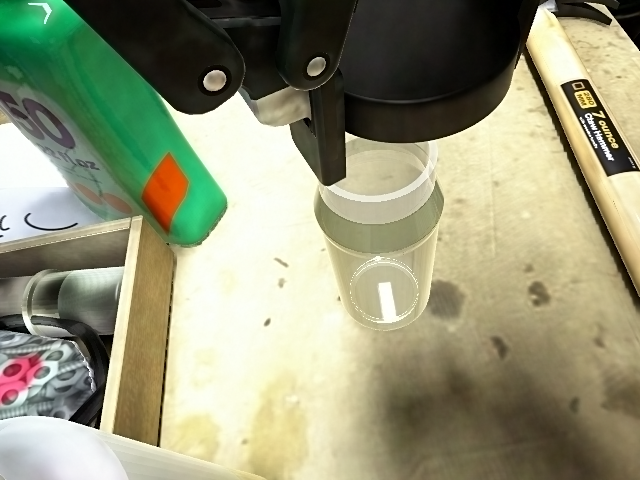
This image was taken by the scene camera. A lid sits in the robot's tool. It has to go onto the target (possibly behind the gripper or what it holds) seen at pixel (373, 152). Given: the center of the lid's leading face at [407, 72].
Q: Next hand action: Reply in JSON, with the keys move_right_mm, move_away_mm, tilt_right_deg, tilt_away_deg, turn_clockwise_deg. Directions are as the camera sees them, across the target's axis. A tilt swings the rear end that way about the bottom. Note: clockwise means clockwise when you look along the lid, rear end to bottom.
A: {"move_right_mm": -10.0, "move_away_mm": 4.4, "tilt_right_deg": 0, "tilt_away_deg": 0, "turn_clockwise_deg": 0}
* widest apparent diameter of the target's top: 126 px
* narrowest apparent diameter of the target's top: 93 px
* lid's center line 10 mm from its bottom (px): [407, 36]
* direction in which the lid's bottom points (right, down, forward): [0.16, 0.54, 0.83]
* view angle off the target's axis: 43°
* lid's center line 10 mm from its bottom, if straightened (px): [407, 37]
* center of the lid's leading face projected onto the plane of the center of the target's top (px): [405, 160]
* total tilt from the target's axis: 1°
